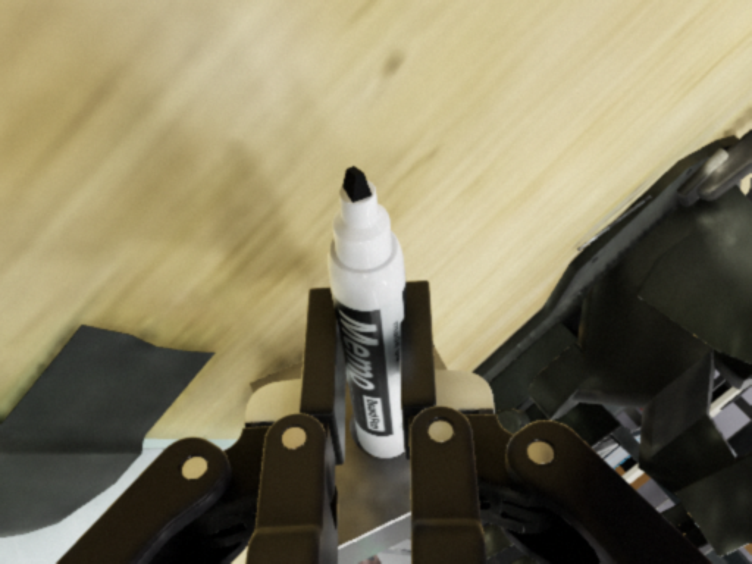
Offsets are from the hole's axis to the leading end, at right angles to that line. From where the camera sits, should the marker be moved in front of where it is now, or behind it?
behind
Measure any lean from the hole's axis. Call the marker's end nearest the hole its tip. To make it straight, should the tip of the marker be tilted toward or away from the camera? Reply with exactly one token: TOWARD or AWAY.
AWAY
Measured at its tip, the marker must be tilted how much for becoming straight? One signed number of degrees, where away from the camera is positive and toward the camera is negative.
+5°
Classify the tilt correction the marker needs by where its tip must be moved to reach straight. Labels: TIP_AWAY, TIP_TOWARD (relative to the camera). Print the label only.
TIP_AWAY
